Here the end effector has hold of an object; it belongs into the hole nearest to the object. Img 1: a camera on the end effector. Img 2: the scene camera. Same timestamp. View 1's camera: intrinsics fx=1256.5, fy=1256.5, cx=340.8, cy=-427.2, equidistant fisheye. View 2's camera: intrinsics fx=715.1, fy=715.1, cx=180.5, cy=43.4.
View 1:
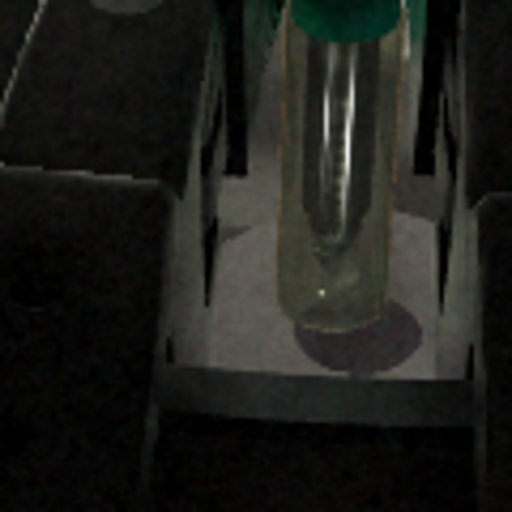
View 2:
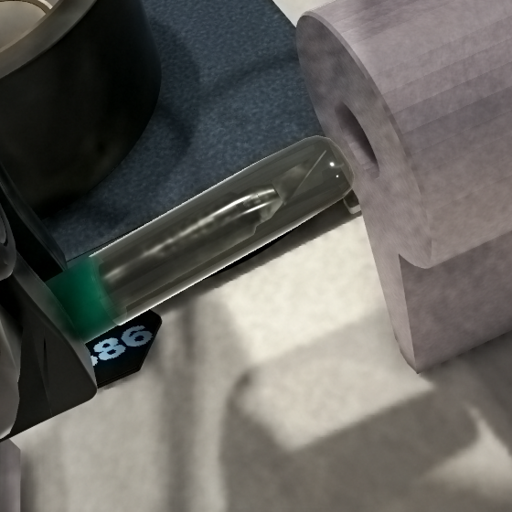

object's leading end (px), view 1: [330, 322]
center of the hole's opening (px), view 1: [358, 332]
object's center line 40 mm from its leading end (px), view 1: [343, 53]
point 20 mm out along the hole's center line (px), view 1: [367, 228]
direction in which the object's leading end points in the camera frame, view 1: [-0.04, 0.99, 0.16]
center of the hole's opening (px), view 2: [355, 138]
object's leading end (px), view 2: [344, 155]
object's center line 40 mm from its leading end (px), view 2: [133, 273]
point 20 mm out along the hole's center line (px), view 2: [249, 185]
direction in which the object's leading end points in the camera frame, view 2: [0.87, -0.49, -0.01]
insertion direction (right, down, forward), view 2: [0.92, -0.39, 0.07]
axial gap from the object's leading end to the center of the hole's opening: 0.0038 m
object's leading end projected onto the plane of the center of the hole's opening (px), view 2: [365, 146]
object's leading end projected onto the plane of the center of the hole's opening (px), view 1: [329, 340]
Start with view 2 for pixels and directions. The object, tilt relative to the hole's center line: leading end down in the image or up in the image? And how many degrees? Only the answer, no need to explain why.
up, 5 deg
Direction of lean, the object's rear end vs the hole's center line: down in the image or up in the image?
down
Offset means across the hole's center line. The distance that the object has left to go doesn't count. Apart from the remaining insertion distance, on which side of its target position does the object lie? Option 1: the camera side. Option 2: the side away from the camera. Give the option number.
1
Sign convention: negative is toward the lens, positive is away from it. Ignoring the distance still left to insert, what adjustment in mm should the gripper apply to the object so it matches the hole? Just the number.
3.4
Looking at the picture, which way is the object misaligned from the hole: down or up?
Down
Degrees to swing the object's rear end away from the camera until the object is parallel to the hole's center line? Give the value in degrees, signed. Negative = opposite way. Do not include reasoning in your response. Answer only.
-6
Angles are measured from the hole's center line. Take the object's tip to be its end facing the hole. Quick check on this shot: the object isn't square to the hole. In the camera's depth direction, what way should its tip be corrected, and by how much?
Away from the camera, 6°
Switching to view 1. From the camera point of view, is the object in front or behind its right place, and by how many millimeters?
In front, 1.7 mm
